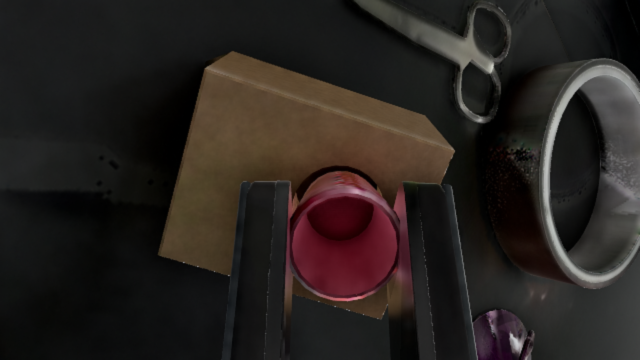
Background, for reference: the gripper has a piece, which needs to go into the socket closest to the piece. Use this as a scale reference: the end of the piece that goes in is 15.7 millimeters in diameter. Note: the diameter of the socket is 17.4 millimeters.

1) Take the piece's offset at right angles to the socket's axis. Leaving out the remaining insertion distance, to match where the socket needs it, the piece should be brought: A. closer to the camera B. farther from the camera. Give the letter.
B

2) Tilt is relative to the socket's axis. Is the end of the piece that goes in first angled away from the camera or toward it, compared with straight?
away

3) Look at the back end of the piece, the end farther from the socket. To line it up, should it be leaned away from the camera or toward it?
Away

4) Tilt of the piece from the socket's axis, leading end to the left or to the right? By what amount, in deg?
left, 1 deg
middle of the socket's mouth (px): (337, 209)
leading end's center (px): (339, 205)
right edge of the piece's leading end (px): (377, 202)
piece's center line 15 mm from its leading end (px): (343, 234)
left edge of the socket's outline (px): (291, 212)
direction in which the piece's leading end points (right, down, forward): [0.00, -0.24, 0.97]
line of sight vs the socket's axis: 23 deg
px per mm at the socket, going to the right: 5.3

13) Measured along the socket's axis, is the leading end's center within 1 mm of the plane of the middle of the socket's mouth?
no
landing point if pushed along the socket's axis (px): (338, 195)
